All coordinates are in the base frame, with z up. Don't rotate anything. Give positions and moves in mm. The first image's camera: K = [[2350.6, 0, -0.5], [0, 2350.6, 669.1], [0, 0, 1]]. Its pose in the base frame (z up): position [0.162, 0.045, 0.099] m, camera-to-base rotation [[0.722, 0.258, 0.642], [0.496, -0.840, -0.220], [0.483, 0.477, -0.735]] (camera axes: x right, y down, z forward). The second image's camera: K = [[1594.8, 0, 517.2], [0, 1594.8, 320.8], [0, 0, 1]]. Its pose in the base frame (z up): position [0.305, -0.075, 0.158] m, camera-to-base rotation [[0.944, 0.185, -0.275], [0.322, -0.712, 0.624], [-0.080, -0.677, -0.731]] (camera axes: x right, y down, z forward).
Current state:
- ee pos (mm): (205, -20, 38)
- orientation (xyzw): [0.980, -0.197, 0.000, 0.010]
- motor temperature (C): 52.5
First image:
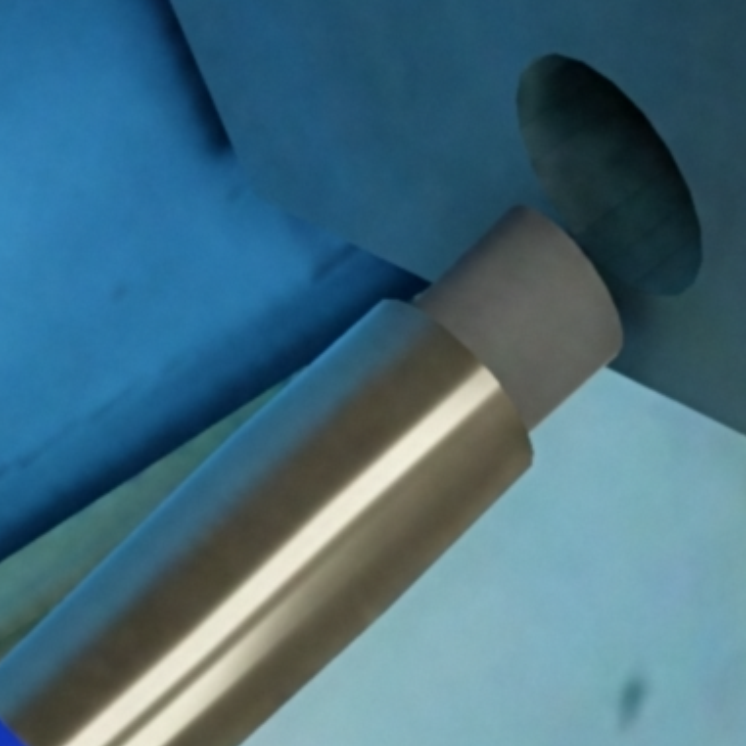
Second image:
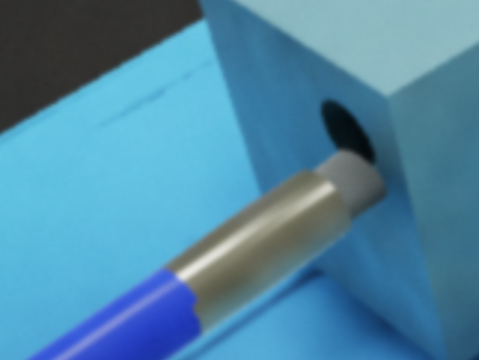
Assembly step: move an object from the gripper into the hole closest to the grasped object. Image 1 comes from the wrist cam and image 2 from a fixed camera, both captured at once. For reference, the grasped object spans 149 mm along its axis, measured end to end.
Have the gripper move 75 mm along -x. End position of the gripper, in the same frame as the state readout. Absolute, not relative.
(130, -20, 38)
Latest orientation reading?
[0.980, -0.197, 0.000, 0.010]
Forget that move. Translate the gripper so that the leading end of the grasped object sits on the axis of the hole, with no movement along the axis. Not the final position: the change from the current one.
(-4, 2, 2)
